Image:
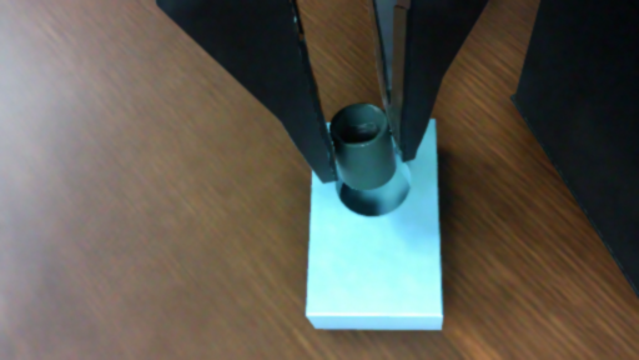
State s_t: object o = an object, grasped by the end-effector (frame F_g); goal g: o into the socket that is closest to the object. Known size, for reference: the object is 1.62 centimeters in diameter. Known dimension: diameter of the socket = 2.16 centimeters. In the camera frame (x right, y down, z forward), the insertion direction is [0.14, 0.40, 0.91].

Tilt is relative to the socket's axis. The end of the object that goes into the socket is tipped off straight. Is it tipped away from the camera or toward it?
toward
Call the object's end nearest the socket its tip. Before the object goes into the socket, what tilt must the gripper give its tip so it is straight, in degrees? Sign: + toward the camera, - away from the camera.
-15°
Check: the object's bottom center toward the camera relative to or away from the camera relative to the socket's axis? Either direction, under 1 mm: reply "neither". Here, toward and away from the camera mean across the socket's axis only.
away
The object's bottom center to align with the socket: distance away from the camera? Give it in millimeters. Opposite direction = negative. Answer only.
-2
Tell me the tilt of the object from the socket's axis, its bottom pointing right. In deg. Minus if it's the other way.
1
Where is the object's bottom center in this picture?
(368, 168)
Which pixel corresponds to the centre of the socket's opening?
(372, 180)
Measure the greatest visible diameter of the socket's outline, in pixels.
76
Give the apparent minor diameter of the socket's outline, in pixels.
69
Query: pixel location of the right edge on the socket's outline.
(410, 174)
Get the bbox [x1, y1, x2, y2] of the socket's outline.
[335, 146, 410, 216]
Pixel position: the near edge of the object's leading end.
(371, 191)
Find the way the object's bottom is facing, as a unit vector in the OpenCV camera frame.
[0.18, 0.62, 0.77]
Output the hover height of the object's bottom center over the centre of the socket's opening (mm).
3
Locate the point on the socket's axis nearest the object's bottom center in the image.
(371, 176)
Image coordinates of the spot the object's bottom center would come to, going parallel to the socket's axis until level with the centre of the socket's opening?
(368, 173)
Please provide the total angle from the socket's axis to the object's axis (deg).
15
